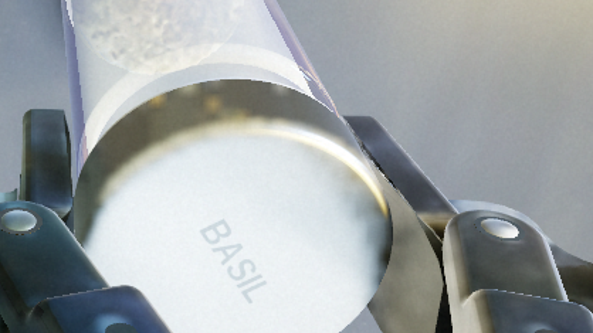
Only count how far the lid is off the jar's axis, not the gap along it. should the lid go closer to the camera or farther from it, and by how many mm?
farther from the camera, 1 mm
